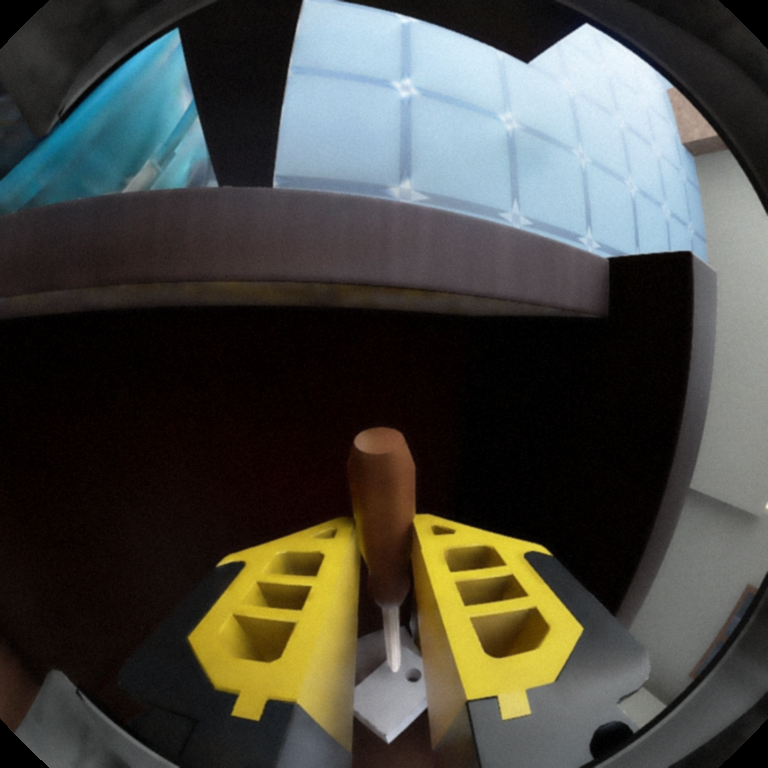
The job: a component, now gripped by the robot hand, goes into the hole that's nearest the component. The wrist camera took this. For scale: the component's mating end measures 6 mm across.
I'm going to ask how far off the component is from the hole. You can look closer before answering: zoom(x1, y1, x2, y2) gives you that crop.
zoom(350, 620, 450, 720)
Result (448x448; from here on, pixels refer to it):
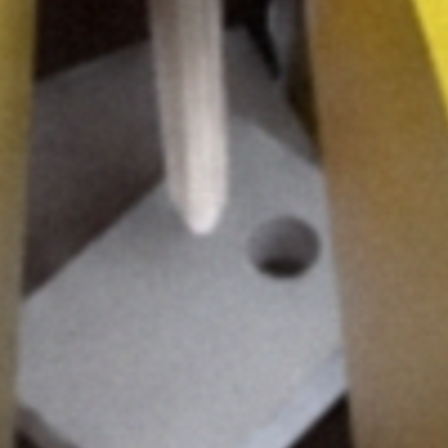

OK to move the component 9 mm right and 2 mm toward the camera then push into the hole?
Yes. It's already straight, so go ahead.

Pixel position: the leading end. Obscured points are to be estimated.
(201, 221)

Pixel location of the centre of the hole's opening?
(283, 247)

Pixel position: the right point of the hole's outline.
(321, 245)

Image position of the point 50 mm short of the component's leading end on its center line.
(187, 24)

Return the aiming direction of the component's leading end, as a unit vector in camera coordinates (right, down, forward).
[0.05, 0.92, 0.39]

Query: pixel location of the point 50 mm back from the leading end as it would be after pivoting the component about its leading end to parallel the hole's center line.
(185, 32)

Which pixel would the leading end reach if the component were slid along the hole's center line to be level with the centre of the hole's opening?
(202, 234)

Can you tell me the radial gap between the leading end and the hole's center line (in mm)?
9 mm
